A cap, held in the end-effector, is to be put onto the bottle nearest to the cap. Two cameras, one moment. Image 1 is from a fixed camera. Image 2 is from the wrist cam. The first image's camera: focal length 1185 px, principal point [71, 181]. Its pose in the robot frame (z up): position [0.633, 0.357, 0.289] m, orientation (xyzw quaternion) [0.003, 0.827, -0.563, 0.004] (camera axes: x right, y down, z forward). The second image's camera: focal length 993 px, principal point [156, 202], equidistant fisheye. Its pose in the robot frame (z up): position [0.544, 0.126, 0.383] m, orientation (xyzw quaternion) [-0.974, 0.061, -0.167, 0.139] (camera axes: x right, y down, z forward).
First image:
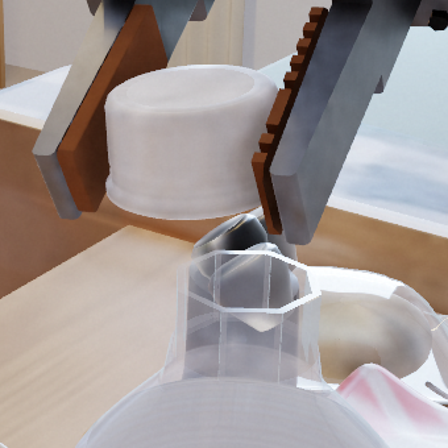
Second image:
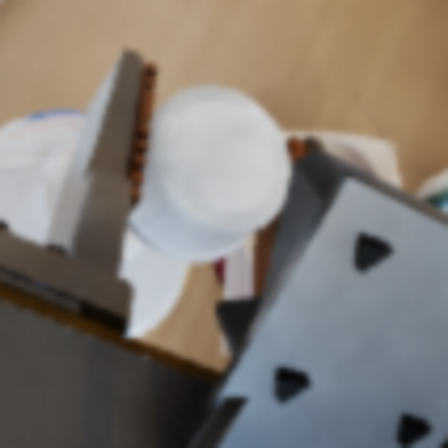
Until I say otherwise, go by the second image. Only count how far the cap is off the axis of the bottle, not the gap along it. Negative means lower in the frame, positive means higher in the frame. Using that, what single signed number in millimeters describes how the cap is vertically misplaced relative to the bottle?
-5.0 mm
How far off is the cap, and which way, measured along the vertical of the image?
5.0 mm toward the bottom
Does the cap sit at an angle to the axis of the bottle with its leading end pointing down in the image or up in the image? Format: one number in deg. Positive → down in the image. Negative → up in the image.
1
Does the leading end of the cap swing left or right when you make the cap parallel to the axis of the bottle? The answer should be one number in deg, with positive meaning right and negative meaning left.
6
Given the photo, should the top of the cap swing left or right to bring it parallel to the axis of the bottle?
Left
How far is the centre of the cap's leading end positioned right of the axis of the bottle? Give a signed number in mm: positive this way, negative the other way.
9.0
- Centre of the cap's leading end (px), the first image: [198, 185]
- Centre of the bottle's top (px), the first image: [247, 279]
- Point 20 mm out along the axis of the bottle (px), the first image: [253, 166]
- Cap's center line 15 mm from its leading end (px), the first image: [191, 98]
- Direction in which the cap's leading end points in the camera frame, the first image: [0.12, 0.93, 0.36]
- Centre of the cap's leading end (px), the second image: [184, 185]
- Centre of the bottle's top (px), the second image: [117, 179]
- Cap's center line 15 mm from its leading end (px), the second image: [220, 159]
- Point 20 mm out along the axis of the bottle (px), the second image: [147, 145]
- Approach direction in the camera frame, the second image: [-0.31, 0.29, 0.91]
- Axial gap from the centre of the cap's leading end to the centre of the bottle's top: 14.3 mm
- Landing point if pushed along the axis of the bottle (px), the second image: [160, 207]
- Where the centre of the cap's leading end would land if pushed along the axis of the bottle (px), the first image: [195, 263]
